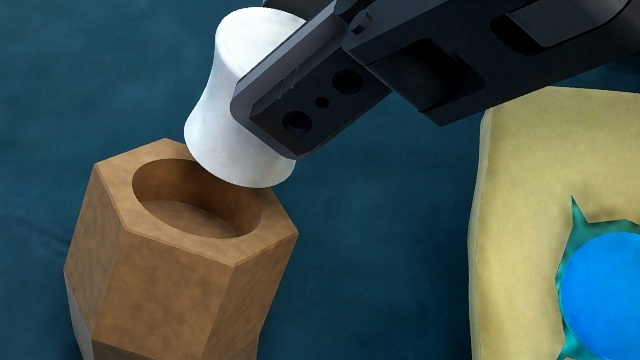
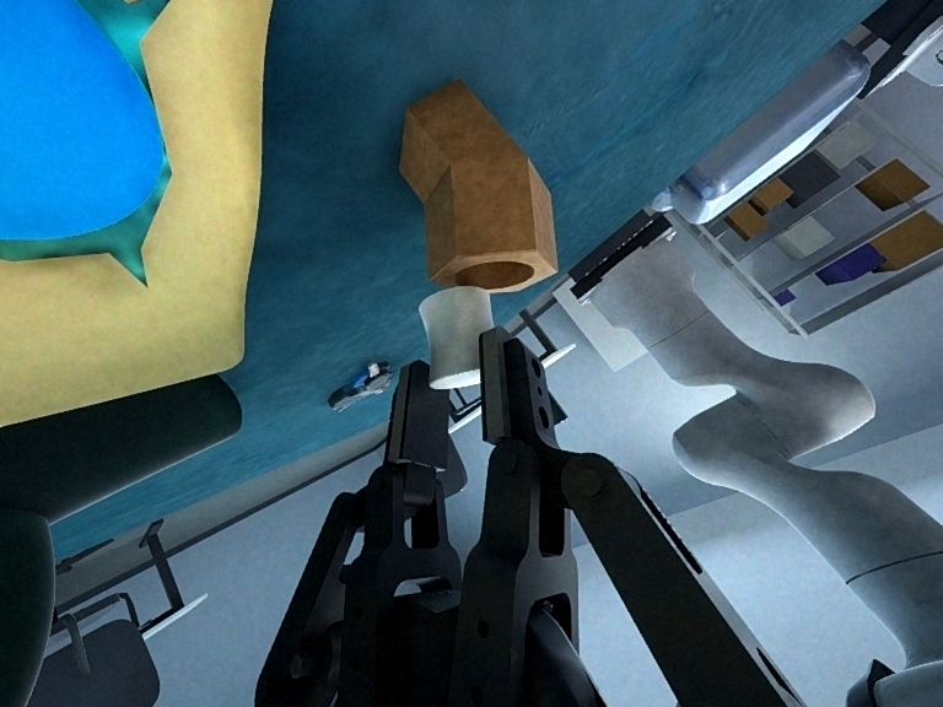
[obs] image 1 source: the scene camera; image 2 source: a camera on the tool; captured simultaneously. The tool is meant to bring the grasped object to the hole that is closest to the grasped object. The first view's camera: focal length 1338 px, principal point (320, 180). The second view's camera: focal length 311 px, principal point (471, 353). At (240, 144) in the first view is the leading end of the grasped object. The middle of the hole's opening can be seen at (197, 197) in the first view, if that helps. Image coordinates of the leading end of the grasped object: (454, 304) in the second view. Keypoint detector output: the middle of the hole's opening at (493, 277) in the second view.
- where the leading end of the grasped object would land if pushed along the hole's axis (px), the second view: (453, 282)

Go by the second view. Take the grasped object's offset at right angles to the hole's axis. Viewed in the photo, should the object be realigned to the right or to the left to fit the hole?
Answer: Right
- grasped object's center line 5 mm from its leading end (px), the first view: (247, 129)
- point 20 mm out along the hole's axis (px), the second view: (497, 327)
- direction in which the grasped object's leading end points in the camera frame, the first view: [-0.35, 0.67, 0.65]
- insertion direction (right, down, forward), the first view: [-0.32, 0.81, 0.49]
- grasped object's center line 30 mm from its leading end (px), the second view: (470, 377)
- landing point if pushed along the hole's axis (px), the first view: (230, 173)

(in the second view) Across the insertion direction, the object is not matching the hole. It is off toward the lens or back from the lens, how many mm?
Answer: Back from the lens, 3 mm.

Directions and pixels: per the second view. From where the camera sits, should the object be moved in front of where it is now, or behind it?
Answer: in front

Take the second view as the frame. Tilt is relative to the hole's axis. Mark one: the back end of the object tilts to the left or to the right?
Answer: right

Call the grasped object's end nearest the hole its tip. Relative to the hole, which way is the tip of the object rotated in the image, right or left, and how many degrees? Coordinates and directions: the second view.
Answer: Left, 8 degrees
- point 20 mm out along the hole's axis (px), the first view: (222, 126)

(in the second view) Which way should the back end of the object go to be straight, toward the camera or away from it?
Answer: Away from the camera, by 9°.

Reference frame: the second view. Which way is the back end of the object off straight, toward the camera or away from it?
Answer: Toward the camera, by 9°.
